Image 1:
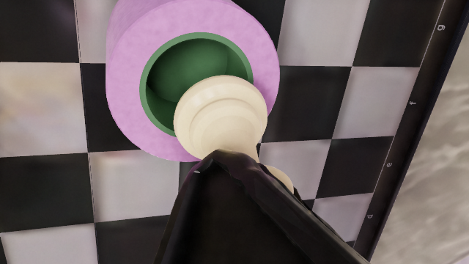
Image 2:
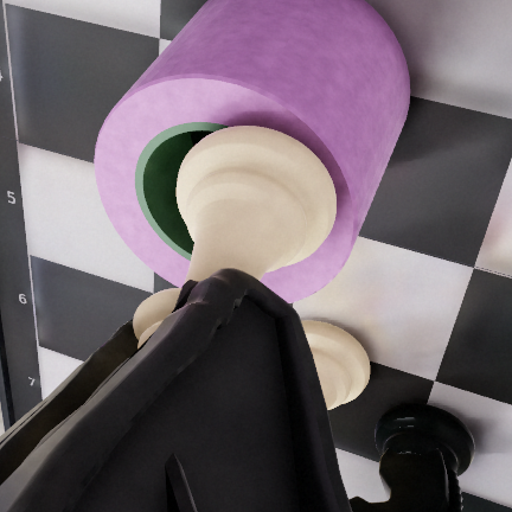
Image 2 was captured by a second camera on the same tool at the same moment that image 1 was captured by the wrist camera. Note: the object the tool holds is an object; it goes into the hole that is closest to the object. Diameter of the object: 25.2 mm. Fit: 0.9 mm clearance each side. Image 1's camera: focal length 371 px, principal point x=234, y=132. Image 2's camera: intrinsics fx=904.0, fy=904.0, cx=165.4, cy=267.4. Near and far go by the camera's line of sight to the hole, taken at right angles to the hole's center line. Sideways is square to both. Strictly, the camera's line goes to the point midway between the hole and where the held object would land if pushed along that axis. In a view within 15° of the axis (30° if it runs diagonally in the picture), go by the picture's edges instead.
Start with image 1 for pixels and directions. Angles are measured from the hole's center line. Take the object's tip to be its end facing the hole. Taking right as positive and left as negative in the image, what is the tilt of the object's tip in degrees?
4°

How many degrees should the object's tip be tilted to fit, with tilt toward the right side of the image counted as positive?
-4°

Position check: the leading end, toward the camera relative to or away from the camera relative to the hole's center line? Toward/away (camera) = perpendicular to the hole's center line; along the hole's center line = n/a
Away

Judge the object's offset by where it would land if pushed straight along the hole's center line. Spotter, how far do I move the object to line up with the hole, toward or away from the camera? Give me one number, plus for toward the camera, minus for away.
+9 mm
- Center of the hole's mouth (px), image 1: x=198, y=89
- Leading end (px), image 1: x=219, y=115
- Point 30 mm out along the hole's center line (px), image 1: x=229, y=151
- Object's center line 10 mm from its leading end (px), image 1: x=227, y=136
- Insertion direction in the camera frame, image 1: [-0.28, -0.49, 0.82]
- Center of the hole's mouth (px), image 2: x=218, y=202
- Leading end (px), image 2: x=258, y=190
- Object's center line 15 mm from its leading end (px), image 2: x=232, y=252
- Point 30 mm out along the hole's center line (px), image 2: x=144, y=321
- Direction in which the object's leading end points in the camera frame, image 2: [0.33, -0.66, 0.68]
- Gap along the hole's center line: 2 mm
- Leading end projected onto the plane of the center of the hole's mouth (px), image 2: x=262, y=184
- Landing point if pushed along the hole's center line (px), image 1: x=218, y=113

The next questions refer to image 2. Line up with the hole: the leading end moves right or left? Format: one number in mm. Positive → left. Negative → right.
+5
